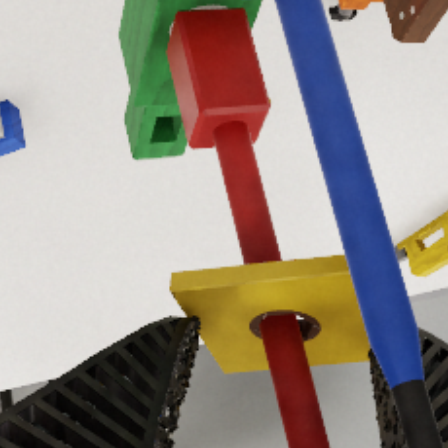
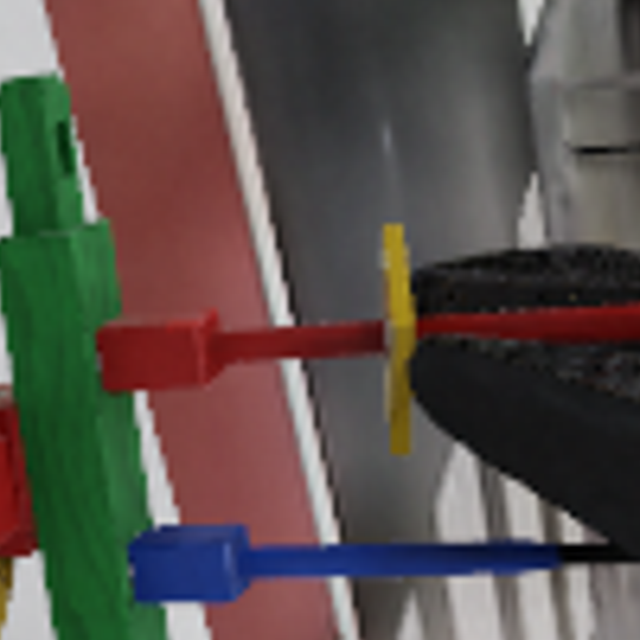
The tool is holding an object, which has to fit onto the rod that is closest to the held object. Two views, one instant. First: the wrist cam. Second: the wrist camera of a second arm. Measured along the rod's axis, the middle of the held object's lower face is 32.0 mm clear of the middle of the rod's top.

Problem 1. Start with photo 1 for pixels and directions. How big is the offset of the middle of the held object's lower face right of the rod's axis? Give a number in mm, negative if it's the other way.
+1.6

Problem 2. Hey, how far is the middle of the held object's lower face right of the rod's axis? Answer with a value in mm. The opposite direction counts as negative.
+1.6

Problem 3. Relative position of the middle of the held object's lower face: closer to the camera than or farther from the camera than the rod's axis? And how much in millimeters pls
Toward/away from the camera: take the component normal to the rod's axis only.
0.5 mm farther

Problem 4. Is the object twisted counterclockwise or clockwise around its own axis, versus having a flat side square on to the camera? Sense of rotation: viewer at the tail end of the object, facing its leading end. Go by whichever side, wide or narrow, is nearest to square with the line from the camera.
Counterclockwise

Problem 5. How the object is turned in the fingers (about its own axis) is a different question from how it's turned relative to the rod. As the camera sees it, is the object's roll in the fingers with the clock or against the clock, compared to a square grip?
against the clock

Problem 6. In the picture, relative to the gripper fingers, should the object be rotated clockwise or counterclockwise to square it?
It should be rotated clockwise.

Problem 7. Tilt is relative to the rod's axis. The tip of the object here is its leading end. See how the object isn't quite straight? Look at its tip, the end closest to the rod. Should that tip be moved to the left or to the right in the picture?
Left

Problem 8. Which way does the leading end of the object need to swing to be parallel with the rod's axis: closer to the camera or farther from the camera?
Closer

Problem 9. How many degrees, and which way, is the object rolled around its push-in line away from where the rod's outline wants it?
27° counterclockwise.
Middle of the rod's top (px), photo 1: [230, 130]
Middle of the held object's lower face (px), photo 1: [285, 308]
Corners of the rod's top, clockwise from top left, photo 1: [200, 113], [274, 107], [258, 146], [188, 152]
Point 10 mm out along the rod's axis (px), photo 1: [243, 184]
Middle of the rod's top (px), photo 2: [213, 348]
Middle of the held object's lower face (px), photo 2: [386, 340]
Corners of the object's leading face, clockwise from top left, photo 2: [382, 225], [392, 326], [390, 456], [381, 351]
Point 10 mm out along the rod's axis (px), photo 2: [267, 345]
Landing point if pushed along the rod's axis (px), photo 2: [210, 351]
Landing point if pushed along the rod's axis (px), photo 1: [240, 129]

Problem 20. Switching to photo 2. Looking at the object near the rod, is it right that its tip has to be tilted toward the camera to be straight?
No

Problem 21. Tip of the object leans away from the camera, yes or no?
No
